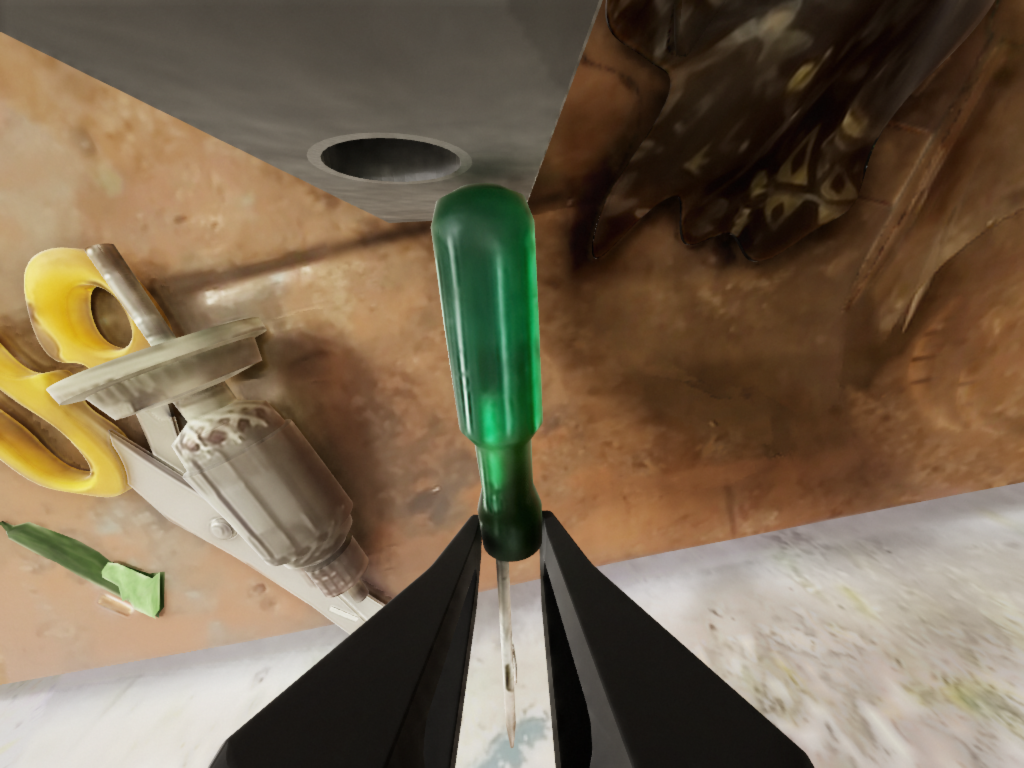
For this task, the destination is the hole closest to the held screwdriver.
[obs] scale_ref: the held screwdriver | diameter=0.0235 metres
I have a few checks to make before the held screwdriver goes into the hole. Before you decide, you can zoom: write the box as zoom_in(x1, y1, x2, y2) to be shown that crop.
zoom_in(210, 30, 780, 600)
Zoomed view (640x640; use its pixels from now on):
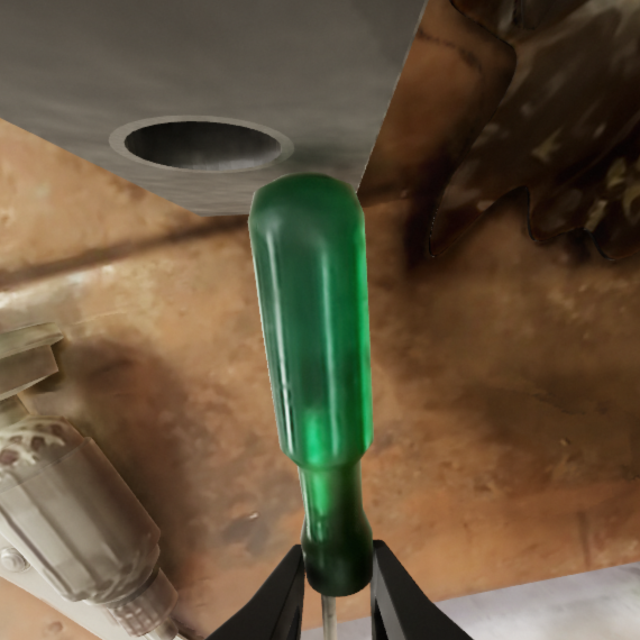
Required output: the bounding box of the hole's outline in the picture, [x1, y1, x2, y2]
[124, 121, 282, 170]
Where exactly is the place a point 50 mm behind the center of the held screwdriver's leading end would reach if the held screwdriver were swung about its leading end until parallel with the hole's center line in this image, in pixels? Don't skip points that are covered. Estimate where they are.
(319, 413)
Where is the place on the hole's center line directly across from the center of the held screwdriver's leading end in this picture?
(210, 169)
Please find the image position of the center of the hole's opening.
(207, 150)
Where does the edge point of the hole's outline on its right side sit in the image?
(282, 149)
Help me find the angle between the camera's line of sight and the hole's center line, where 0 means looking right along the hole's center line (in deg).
74.5°
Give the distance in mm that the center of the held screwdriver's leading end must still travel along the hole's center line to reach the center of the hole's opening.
3.1 mm
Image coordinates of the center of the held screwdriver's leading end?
(302, 175)
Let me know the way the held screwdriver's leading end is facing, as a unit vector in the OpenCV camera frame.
[-0.07, -0.95, -0.31]
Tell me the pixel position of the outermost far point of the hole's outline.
(217, 170)
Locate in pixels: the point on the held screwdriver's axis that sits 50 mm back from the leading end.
(323, 412)
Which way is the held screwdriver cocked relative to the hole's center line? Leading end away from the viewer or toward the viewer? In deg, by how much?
toward, 0.7°
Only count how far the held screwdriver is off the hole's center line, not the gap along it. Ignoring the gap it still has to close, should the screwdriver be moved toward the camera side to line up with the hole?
Yes
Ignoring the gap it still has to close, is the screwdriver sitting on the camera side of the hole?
No
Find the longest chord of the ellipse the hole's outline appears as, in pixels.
158 px
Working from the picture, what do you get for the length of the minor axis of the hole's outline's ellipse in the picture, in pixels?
48 px
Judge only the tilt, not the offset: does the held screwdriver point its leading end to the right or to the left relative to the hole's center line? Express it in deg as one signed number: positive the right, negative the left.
-1.1
